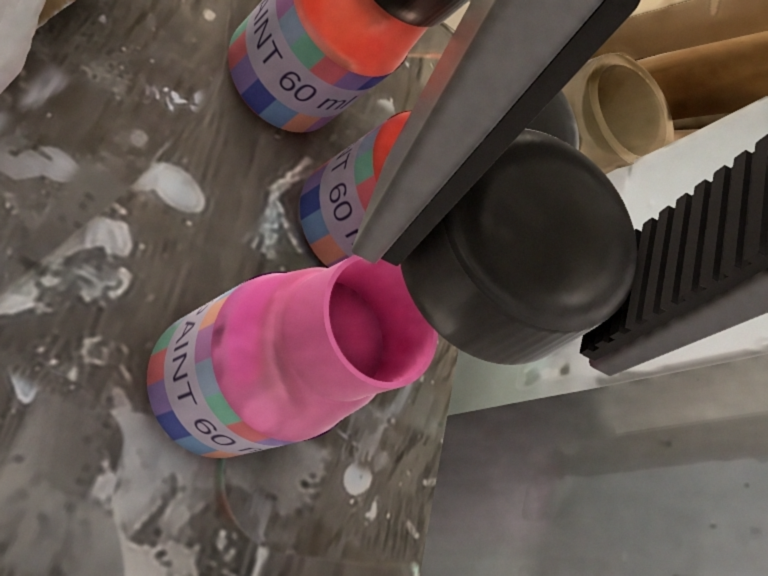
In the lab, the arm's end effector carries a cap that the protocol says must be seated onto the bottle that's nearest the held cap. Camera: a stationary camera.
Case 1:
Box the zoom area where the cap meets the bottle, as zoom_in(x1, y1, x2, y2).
zoom_in(300, 80, 720, 500)
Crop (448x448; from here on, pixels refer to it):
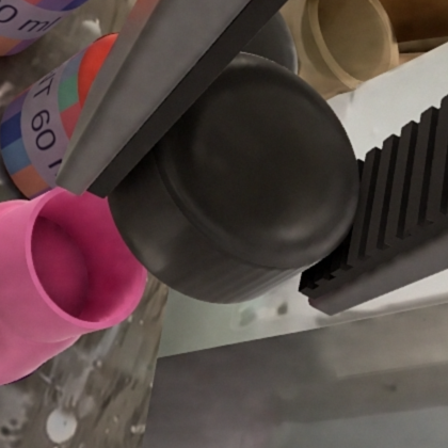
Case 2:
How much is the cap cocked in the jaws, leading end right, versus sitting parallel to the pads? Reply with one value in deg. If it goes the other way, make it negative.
0
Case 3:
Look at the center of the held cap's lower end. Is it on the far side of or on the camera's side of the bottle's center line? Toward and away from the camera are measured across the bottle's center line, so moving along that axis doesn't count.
far side
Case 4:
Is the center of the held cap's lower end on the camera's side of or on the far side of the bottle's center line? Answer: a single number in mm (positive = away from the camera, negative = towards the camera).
+1.7
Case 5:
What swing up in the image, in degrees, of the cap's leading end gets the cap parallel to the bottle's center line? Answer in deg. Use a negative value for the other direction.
+11
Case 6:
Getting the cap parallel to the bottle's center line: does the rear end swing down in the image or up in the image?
down
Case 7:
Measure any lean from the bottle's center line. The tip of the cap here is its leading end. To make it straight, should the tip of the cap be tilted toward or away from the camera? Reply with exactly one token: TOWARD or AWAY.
TOWARD
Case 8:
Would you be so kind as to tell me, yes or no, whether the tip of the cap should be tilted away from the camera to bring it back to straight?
No
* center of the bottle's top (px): [89, 254]
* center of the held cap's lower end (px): [206, 198]
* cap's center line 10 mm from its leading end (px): [237, 172]
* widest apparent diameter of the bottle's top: 151 px
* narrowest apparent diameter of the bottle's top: 117 px
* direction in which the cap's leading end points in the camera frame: [-0.36, 0.37, 0.86]
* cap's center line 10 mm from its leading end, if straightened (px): [251, 181]
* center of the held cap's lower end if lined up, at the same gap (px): [202, 210]
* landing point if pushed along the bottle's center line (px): [92, 244]
